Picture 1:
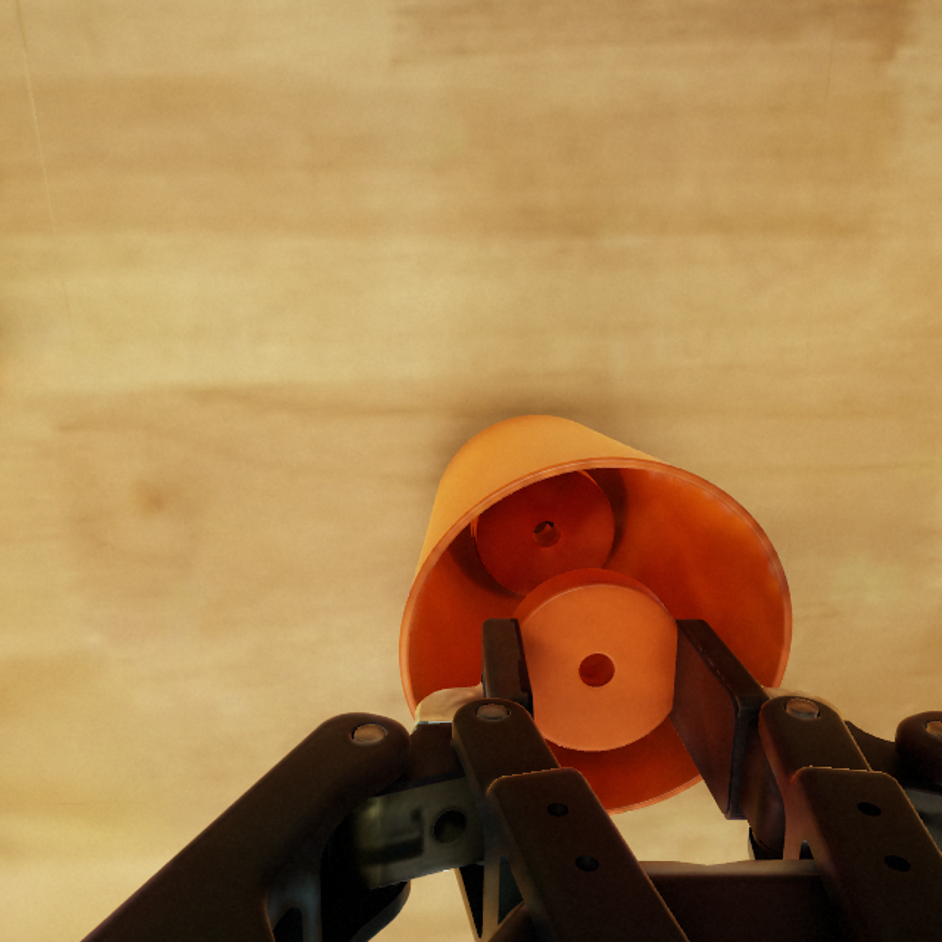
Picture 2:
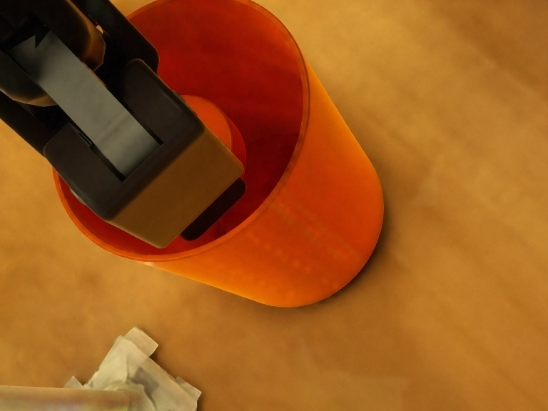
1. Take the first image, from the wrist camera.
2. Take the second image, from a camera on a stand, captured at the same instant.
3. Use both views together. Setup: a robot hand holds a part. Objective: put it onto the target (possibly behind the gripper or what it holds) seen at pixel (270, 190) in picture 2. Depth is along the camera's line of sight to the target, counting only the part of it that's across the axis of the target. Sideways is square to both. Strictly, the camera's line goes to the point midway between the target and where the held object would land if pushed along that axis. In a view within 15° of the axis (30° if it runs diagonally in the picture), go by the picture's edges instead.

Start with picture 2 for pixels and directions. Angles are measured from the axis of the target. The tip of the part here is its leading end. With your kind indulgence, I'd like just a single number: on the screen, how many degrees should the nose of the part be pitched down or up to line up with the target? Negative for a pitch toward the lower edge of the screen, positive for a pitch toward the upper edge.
+5.0°

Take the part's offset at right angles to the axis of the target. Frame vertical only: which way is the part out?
Toward the bottom

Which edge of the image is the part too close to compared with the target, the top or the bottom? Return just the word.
bottom
